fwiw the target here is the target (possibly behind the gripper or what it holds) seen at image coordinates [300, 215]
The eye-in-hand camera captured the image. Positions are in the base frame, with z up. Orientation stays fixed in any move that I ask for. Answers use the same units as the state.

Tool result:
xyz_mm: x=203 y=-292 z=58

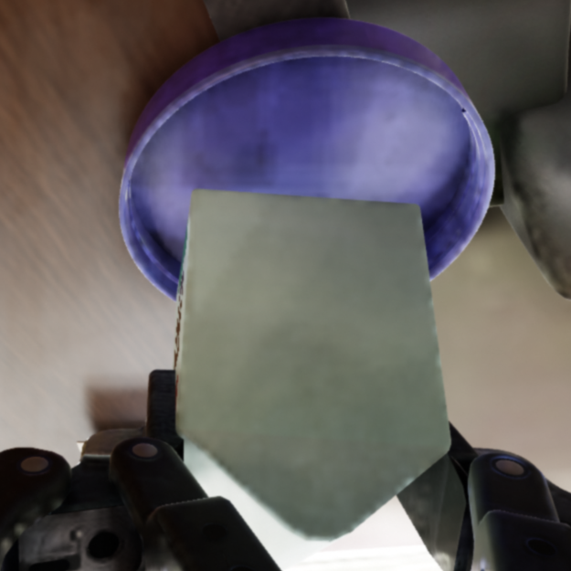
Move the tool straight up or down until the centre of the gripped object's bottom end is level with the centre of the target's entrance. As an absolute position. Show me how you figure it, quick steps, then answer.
Now at x=203 y=-292 z=58
Move by x=0 y=0 z=-9
x: 203 + 0 = 203
y: -292 + 0 = -292
z: 58 - 9 = 49
Answer: x=203 y=-292 z=49

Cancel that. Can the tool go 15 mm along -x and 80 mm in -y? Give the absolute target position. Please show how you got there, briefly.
Now at x=203 y=-292 z=58
Move by x=-15 y=-80 z=0
x: 203 - 15 = 188
y: -292 - 80 = -372
z: 58 + 0 = 58
Answer: x=188 y=-372 z=58
